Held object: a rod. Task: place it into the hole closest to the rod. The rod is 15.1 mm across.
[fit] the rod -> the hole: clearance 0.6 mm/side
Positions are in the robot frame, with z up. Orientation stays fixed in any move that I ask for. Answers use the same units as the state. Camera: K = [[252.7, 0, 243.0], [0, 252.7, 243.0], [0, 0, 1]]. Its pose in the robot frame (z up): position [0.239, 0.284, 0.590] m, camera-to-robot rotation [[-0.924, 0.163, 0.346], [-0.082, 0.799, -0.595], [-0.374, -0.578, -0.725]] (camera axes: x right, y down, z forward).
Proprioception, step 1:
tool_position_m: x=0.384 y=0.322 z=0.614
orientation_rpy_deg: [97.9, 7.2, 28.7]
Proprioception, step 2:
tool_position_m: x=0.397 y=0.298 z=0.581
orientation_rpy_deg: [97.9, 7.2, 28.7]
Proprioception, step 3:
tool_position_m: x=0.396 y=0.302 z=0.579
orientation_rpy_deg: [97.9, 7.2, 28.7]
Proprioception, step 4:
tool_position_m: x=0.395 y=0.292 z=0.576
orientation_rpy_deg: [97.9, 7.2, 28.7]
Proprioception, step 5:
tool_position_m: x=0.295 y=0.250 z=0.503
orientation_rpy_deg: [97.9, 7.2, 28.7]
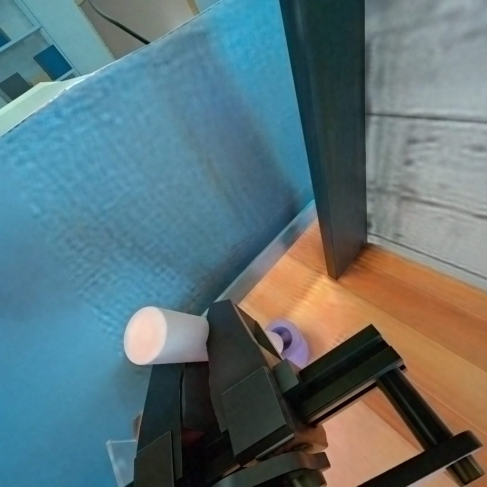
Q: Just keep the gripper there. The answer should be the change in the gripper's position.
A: x=0.000 y=0.000 z=0.000
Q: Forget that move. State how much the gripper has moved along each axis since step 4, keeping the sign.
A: x=-0.100 y=-0.042 z=-0.073
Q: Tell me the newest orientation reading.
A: [97.9, 7.2, 28.7]
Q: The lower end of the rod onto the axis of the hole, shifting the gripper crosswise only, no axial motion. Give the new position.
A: x=0.291 y=0.245 z=0.503
